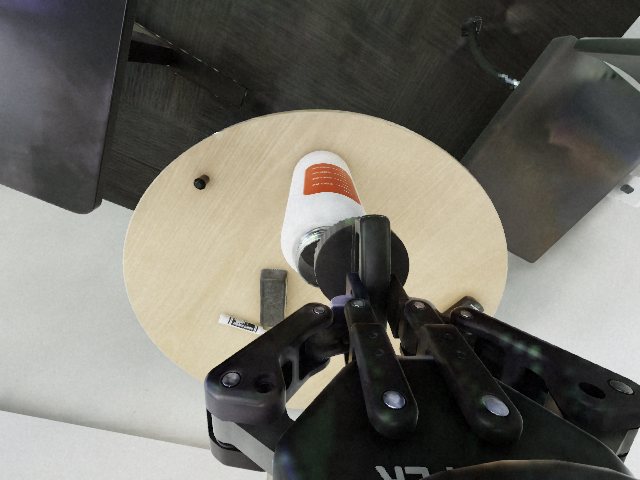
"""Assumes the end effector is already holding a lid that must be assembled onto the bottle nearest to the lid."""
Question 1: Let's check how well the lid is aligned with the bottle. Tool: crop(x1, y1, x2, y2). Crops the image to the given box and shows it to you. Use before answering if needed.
crop(280, 150, 550, 420)
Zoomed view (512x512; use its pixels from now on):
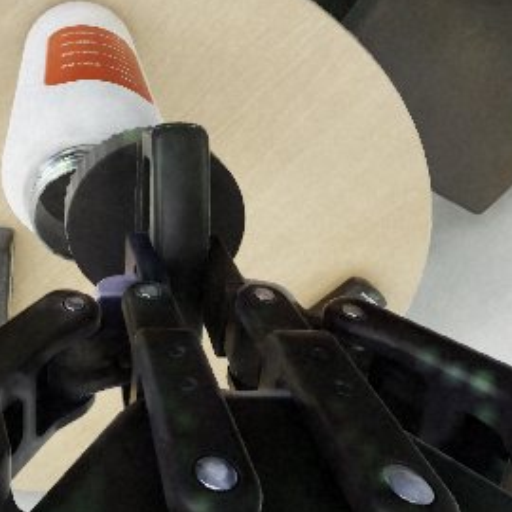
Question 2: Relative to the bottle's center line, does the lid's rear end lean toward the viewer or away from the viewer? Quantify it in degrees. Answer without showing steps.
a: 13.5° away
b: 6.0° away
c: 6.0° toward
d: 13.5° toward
d
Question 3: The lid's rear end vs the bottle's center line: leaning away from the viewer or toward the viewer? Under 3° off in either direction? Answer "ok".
toward
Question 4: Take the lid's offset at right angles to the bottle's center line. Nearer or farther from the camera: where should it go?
farther
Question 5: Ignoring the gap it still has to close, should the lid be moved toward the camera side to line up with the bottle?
No
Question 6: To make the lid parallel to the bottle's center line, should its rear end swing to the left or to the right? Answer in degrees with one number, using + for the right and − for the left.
-2.5
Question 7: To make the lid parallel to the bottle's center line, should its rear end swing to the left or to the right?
left
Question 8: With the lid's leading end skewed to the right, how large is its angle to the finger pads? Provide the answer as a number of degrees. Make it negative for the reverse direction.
-1.5
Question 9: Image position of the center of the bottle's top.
(92, 217)
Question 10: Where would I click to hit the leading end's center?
(147, 206)
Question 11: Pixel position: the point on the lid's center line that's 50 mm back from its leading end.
(171, 262)
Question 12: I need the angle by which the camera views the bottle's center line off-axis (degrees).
36.1°
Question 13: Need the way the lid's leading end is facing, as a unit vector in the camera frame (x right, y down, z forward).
[-0.02, -0.29, 0.96]
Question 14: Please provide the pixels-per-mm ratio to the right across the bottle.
2.2
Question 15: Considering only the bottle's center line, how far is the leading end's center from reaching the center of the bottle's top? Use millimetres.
18 mm
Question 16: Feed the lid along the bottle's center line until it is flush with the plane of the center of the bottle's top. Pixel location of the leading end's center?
(141, 183)
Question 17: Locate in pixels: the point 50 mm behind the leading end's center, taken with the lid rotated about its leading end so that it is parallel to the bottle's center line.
(167, 292)
